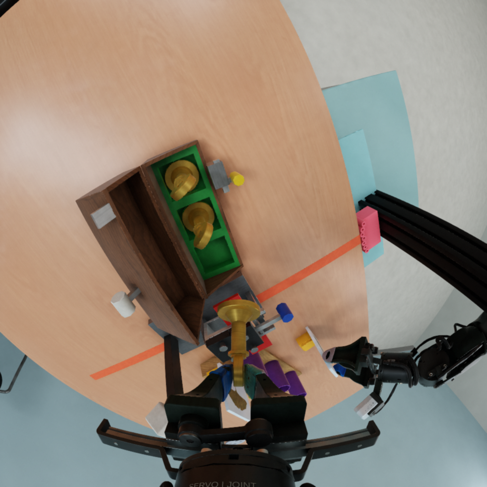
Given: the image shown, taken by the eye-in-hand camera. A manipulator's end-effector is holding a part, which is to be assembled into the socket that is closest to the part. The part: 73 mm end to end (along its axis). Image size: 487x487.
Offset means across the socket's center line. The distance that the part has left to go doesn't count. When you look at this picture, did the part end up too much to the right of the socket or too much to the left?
right
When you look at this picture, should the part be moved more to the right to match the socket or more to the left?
left
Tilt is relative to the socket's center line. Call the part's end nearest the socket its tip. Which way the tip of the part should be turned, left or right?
It should be turned to the left.
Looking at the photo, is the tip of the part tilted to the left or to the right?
To the right.
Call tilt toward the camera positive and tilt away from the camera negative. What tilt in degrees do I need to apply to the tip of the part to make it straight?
-18.6°
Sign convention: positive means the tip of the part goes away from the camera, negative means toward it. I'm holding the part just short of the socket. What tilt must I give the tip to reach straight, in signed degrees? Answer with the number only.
18.6
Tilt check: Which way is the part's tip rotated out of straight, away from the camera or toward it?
The tip is rotated 18.6° toward the camera.
